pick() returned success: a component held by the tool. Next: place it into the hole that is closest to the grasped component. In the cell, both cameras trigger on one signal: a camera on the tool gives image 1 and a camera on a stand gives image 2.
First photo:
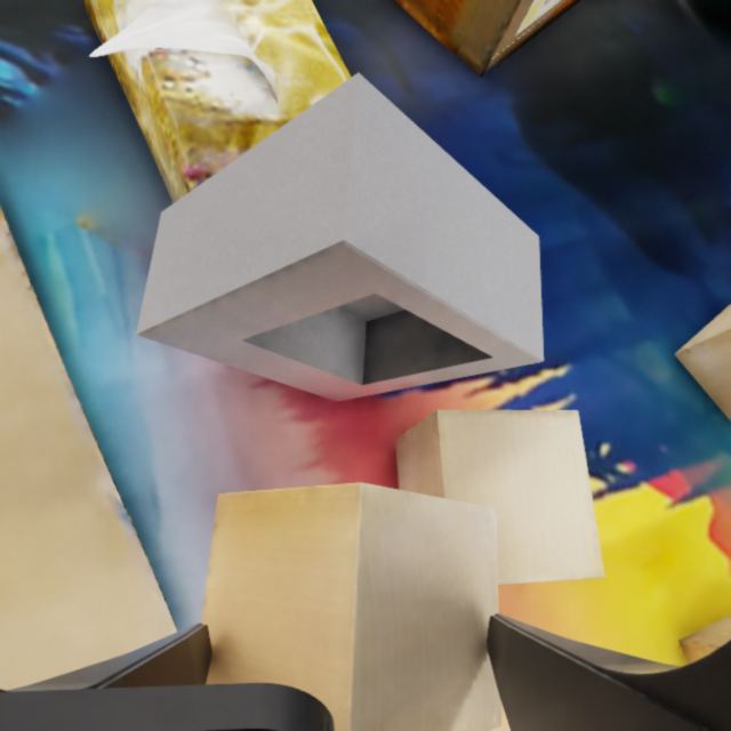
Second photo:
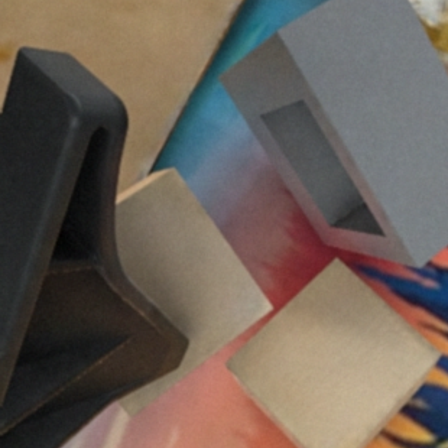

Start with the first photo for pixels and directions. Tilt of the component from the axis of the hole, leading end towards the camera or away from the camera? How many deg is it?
0 degrees

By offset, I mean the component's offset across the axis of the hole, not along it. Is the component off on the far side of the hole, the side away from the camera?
No

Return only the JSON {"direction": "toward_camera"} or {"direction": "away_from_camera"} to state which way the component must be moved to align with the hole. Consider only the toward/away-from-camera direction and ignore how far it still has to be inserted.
{"direction": "away_from_camera"}
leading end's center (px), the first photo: (357, 500)
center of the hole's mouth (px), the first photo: (367, 348)
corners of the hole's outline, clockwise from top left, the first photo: (240, 340), (375, 293), (493, 357), (362, 385)
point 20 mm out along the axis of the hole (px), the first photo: (363, 406)
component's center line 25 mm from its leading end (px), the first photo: (352, 590)
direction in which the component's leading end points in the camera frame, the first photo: [0.05, -0.94, 0.33]
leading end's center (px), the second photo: (209, 235)
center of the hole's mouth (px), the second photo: (318, 171)
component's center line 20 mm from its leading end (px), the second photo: (163, 266)
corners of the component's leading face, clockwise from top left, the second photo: (154, 172), (174, 166), (274, 308), (235, 285)
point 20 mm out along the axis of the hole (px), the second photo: (278, 199)
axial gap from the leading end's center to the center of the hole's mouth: 50.7 mm
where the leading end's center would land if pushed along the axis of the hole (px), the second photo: (316, 162)
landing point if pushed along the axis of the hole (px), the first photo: (367, 342)
